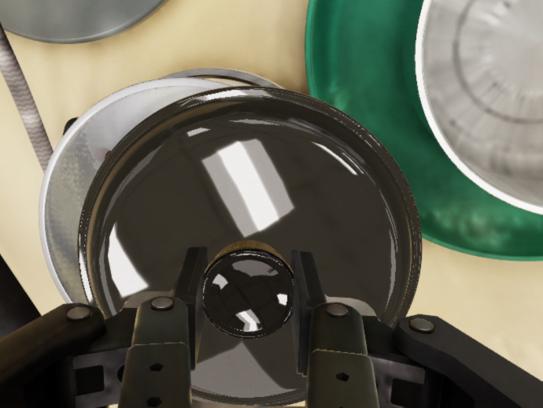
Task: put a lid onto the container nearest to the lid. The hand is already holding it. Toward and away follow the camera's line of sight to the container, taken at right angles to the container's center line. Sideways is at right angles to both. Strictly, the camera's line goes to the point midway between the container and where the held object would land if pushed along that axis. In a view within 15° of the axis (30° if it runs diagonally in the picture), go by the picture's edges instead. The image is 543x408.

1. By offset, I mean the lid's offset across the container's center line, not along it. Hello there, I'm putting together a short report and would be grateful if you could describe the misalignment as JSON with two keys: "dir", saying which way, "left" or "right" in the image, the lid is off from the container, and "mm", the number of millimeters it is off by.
{"dir": "right", "mm": 24}
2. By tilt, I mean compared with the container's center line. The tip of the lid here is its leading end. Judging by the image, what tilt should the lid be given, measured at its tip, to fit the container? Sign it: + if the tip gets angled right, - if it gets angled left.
6.5°
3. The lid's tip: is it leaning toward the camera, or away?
away
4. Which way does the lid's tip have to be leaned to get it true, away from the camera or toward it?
Toward
